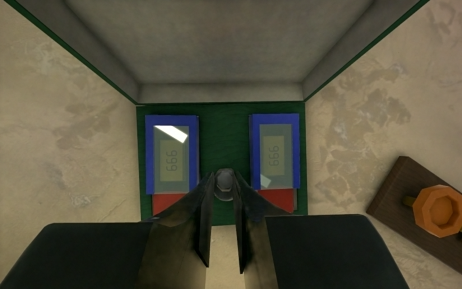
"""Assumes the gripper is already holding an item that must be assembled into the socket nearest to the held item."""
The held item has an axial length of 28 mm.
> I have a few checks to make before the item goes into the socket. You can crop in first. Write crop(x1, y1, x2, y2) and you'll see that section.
crop(180, 140, 280, 240)
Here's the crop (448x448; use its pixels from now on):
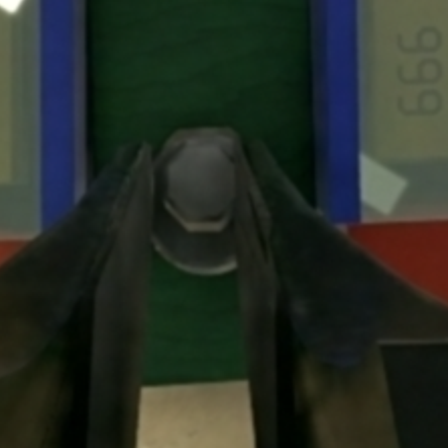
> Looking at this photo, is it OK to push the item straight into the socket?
No. Swing the item's tail end 4° right and 25° toward the bottom of the picture, pivoting on its leading end. Then slide it straight in.
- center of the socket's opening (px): (206, 192)
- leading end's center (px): (207, 209)
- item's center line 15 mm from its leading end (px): (205, 195)
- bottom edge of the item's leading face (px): (206, 274)
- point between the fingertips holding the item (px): (201, 129)
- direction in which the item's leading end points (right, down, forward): [0.01, 0.40, 0.91]
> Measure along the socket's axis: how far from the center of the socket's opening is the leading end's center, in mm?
Can't tell exactly from nearly end-on: probably 8 to 27 mm. A side view would help.
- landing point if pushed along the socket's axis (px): (204, 193)
